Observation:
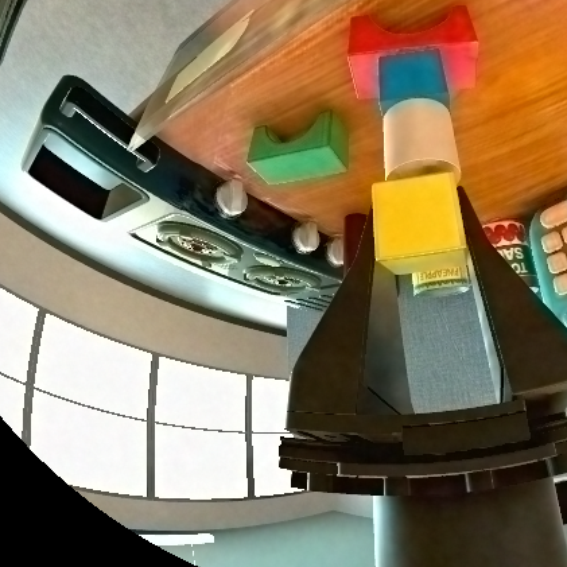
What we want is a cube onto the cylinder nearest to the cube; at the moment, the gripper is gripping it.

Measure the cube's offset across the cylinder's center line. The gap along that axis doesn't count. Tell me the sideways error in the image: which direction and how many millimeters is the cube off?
Left, 2 mm

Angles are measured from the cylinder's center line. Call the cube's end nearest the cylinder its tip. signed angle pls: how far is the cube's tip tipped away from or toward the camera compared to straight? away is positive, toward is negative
-7°

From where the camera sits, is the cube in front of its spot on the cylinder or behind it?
behind
